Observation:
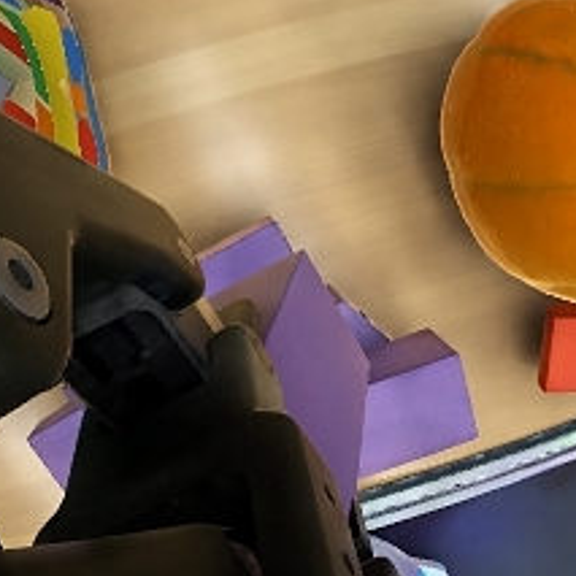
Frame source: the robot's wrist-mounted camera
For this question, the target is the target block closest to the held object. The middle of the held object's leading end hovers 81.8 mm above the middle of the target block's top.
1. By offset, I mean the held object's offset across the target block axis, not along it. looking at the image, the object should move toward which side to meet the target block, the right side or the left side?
the left side
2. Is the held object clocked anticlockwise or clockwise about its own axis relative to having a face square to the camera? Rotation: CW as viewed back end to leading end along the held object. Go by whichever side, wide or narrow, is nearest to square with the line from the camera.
Clockwise
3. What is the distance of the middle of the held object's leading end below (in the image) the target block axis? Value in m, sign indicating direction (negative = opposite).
-0.0012
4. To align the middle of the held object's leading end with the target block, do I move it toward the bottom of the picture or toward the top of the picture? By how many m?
Down, 0.0012 m
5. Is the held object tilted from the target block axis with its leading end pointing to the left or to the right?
Right
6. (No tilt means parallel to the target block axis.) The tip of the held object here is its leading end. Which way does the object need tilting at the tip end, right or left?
Left
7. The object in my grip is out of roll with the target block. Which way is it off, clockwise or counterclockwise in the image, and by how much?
Counterclockwise, by 2°.
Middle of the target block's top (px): [216, 305]
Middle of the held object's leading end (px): [220, 361]
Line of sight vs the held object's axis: 32°
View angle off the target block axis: 12°
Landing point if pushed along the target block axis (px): [222, 302]
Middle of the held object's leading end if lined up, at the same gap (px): [211, 365]
